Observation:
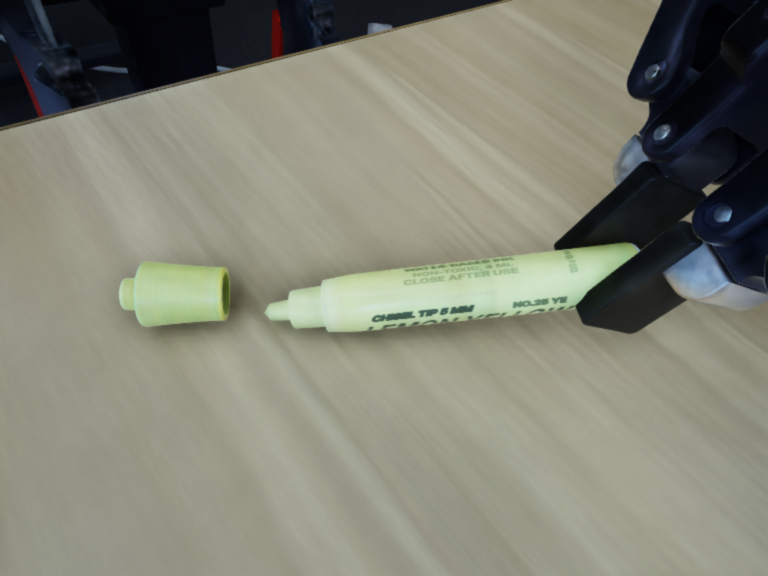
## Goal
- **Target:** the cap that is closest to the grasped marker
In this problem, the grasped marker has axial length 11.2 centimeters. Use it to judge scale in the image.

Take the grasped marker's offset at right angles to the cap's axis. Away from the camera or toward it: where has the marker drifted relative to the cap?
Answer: Away from it

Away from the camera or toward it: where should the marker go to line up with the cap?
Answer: Toward it

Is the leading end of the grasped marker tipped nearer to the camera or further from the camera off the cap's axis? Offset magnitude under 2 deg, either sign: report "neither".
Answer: further

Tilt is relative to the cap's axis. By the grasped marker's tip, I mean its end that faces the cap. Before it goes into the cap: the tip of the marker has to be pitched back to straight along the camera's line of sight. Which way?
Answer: Toward the lens

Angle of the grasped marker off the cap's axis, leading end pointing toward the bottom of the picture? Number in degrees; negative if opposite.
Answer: +6

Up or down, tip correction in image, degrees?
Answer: Up 6°
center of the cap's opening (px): (225,293)
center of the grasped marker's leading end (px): (264,312)
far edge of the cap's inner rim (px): (229,294)
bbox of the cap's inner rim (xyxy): [222, 272, 229, 315]
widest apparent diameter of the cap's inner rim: 43 px
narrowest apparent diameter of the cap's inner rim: 7 px
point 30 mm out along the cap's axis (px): (328,293)
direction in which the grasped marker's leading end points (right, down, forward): [-0.99, 0.11, 0.03]
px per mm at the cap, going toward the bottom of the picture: 3.4

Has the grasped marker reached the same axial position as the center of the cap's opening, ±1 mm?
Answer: no
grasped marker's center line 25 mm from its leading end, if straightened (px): (345,311)
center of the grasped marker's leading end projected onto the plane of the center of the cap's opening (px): (228,313)
